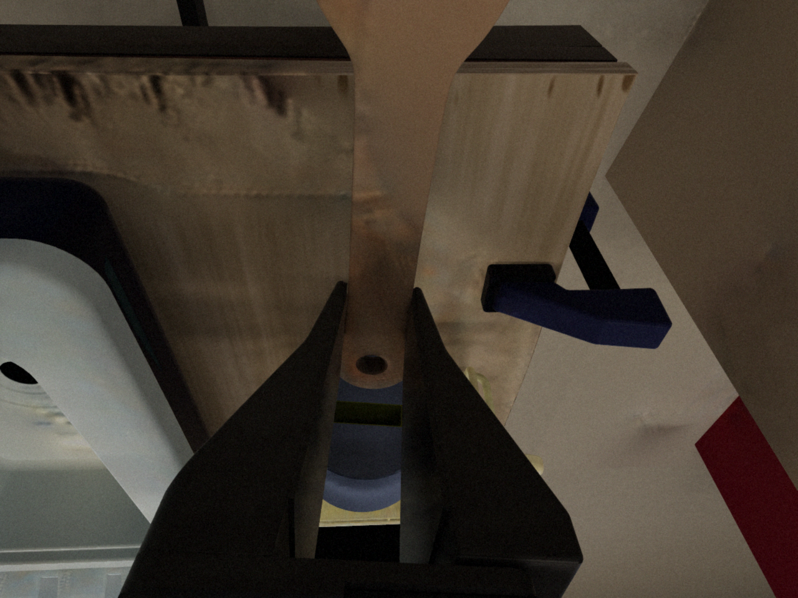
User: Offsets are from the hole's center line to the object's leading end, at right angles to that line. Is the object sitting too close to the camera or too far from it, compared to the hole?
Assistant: Too close
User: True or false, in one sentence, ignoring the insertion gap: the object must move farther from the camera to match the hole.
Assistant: True, it must move farther from the camera.
